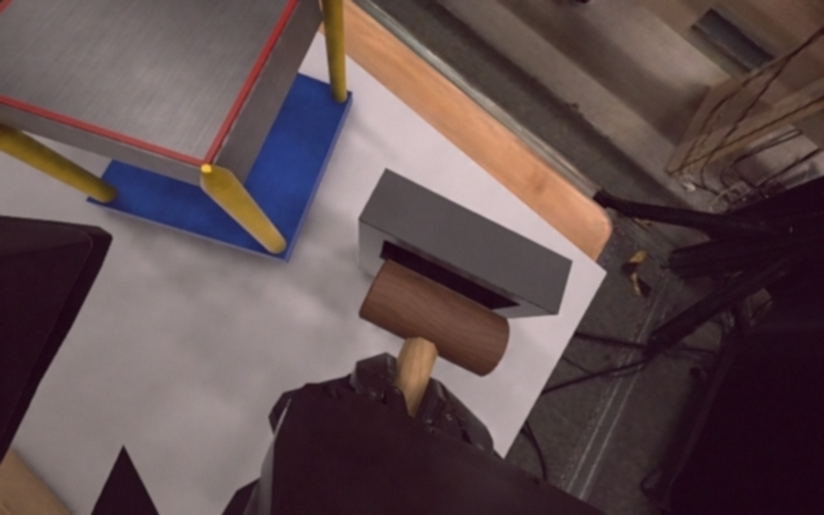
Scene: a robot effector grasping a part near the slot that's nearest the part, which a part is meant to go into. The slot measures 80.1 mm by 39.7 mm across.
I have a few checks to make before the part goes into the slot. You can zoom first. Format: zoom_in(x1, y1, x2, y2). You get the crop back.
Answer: zoom_in(350, 120, 640, 410)
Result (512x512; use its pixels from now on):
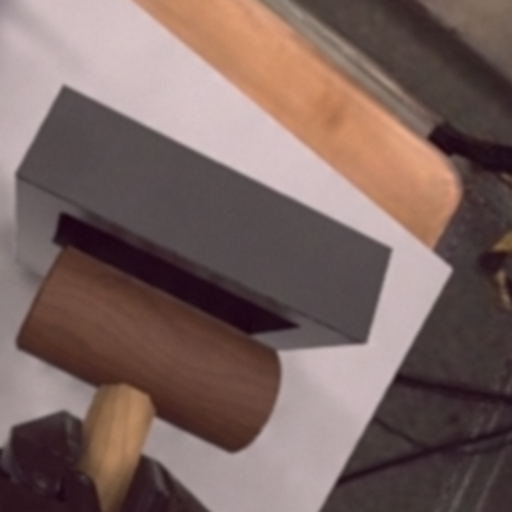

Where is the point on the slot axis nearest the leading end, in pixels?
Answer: (159, 293)

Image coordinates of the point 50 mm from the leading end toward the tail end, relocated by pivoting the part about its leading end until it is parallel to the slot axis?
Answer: (106, 447)

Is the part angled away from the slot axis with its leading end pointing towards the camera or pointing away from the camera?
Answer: Away

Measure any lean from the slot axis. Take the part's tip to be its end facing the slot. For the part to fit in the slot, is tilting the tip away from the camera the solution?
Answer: No

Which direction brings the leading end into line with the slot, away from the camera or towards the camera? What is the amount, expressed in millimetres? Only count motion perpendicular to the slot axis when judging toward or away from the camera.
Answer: Can't tell exactly from this view: somewhere between 12.0 mm towards and 2.0 mm towards. I'd look again from closer, or from another side.

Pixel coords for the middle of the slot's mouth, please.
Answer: (165, 280)

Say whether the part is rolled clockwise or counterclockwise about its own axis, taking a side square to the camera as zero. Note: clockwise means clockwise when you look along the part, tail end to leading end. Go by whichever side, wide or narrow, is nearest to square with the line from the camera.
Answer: Clockwise

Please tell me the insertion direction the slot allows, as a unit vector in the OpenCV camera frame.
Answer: [0.40, -0.87, 0.29]

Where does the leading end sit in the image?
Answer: (166, 299)

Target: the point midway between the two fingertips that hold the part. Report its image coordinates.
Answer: (92, 478)

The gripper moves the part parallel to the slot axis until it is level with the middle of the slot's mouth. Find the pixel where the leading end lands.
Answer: (171, 286)

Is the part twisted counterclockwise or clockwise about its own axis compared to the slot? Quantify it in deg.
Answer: Counterclockwise, 2°

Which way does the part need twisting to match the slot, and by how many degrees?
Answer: Clockwise, 2°

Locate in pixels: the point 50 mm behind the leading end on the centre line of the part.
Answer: (107, 446)

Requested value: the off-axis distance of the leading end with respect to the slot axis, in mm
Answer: 4.8 mm
